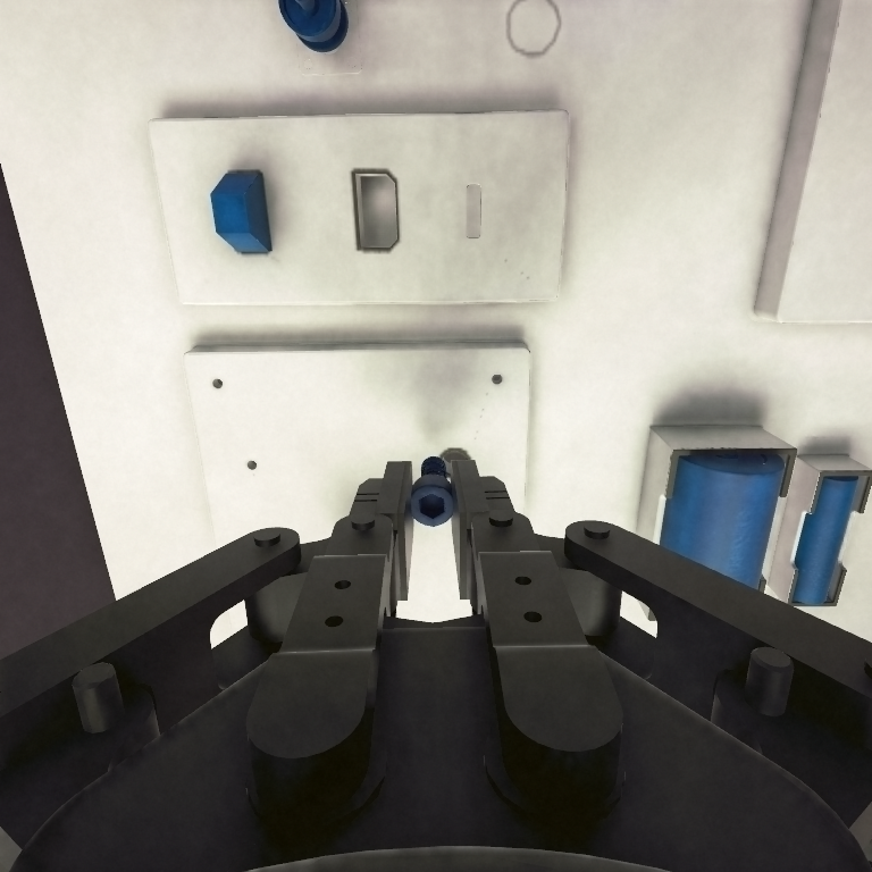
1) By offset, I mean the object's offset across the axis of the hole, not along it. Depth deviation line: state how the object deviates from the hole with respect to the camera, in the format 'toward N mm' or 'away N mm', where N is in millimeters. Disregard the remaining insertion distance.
toward 4 mm
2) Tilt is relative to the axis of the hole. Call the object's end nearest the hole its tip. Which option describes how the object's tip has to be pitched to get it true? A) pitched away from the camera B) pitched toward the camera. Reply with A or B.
B
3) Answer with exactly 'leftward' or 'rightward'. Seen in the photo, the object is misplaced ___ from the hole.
leftward
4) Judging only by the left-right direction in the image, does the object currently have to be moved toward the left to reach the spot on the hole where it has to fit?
No
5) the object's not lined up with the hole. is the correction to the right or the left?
to the right
